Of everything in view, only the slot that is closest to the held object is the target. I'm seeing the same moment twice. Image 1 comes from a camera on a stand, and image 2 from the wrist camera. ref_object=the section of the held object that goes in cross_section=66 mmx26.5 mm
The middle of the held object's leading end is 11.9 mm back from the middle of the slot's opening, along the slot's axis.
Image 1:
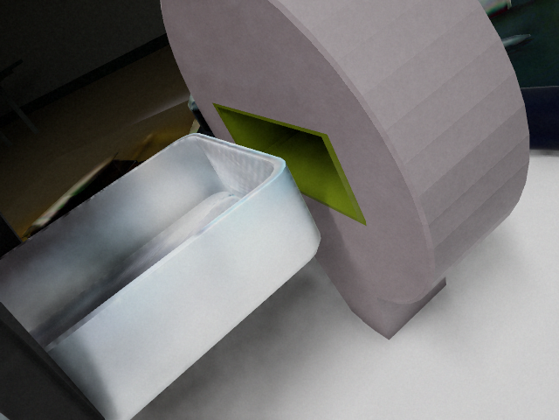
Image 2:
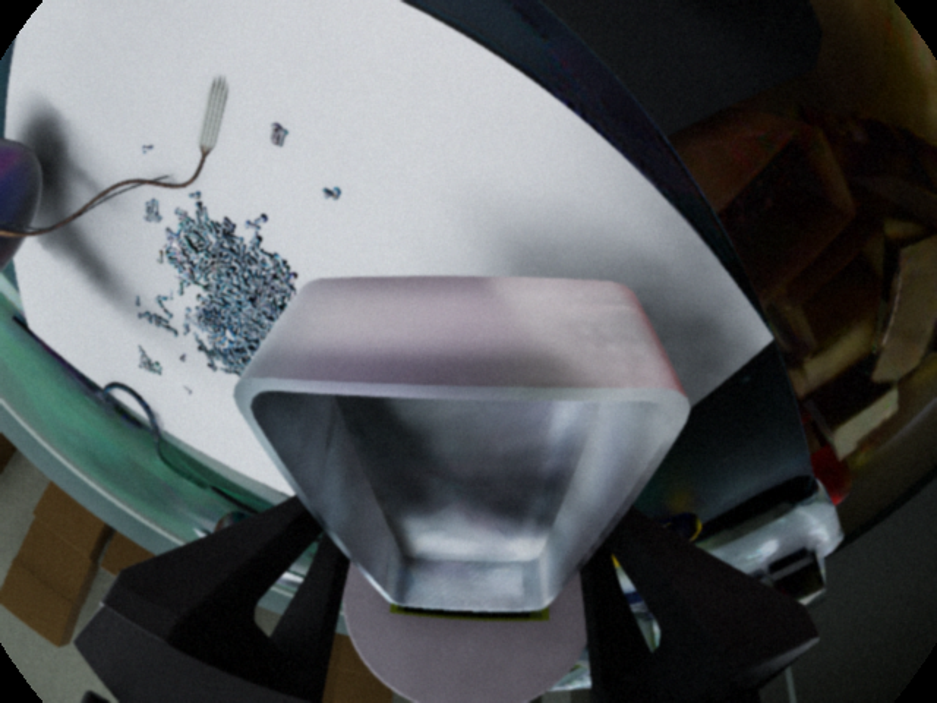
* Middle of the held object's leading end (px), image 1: (252, 178)
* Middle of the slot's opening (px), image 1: (278, 155)
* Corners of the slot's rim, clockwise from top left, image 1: (217, 106), (321, 136), (359, 219), (251, 166)
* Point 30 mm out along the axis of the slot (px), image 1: (203, 211)
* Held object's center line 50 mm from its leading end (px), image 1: (116, 282)
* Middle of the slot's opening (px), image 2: (471, 590)
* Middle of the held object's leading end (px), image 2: (468, 583)
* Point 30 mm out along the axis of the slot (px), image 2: (475, 571)
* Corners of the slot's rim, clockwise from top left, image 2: (404, 558), (540, 566), (542, 618), (397, 610)
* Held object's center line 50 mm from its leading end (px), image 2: (467, 547)
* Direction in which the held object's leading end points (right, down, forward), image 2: [0.01, 0.76, 0.65]
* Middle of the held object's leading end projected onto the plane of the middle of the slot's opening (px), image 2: (467, 590)
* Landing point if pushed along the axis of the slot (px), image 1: (281, 156)
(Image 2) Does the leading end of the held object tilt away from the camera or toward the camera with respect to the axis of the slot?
Away
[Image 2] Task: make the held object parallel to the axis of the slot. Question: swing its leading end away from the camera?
No
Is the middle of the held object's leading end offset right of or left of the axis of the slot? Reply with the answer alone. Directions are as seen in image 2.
Left
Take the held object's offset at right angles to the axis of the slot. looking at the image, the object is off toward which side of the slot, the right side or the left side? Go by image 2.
the left side
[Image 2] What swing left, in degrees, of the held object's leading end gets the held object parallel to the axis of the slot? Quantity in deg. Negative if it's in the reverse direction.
+3.3
